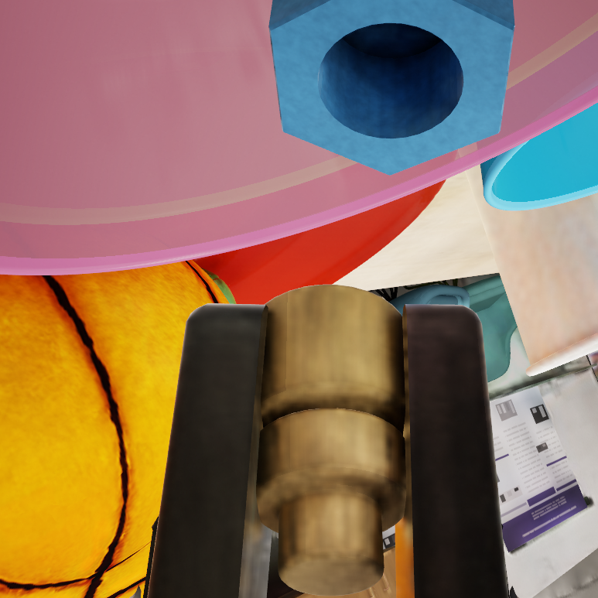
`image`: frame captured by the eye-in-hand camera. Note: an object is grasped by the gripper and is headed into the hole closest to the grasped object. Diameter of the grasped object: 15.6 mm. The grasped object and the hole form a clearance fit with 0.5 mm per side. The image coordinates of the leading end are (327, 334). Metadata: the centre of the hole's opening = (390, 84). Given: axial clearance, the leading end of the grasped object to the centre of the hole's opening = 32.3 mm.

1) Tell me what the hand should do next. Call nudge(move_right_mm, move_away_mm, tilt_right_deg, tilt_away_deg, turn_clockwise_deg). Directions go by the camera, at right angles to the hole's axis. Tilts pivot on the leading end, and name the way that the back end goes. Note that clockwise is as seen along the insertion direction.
nudge(5.0, -2.7, -4, 4, 0)

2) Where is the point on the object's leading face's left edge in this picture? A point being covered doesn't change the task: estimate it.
(245, 334)

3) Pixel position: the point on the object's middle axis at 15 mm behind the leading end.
(328, 474)

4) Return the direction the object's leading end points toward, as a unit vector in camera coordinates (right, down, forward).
[-0.01, -0.78, 0.62]

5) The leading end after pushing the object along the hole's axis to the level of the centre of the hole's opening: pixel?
(345, 100)

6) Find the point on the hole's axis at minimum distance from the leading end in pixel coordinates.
(381, 321)
